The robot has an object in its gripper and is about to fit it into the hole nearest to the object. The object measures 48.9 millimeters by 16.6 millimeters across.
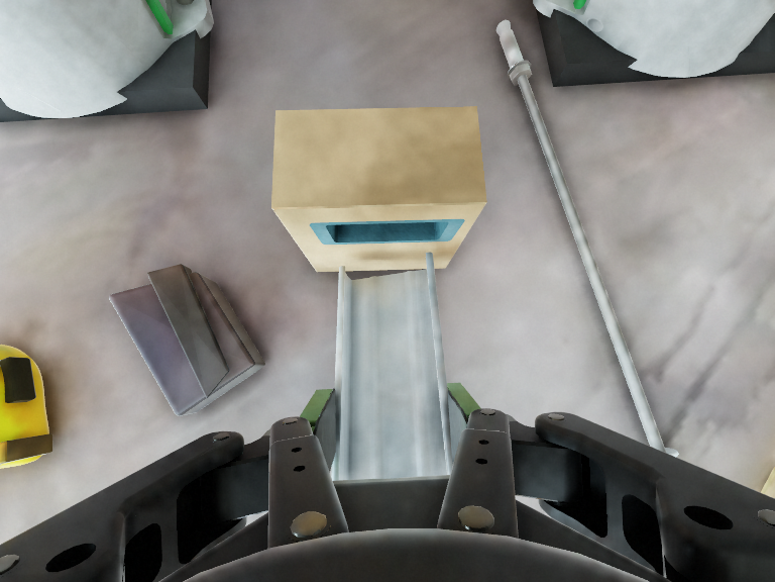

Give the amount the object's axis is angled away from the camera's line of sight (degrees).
59
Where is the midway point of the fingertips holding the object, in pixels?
x=389, y=410
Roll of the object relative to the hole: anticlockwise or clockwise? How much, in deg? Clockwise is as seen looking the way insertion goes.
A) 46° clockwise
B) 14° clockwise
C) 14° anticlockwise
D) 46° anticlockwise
C
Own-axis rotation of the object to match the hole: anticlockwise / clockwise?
clockwise
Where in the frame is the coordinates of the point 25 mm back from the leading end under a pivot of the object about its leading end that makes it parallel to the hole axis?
x=389, y=314
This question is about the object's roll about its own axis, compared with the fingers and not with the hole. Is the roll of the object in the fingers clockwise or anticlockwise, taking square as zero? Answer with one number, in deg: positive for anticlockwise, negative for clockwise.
13
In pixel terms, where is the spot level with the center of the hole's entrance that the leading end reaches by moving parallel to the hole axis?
x=387, y=250
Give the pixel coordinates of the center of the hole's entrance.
x=387, y=233
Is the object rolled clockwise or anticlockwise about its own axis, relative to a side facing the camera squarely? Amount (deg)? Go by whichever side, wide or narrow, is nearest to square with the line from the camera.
13° anticlockwise
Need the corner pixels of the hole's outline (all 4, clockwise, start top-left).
x=325, y=225, x=448, y=221, x=440, y=239, x=332, y=242
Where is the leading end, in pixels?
x=387, y=267
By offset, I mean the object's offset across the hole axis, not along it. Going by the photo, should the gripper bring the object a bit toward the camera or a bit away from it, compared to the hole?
A bit toward the camera, 24.1 mm.
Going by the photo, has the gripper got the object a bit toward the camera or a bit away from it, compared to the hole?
A bit away from the camera, 24.1 mm.
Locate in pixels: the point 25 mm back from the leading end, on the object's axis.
x=389, y=311
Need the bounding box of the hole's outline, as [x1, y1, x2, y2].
[325, 221, 448, 242]
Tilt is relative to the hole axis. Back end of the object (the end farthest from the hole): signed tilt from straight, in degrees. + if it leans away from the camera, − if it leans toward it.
-14°
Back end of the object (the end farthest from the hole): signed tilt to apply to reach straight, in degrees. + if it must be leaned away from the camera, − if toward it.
14°
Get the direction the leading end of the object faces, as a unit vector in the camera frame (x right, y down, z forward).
[-0.03, -0.89, 0.45]
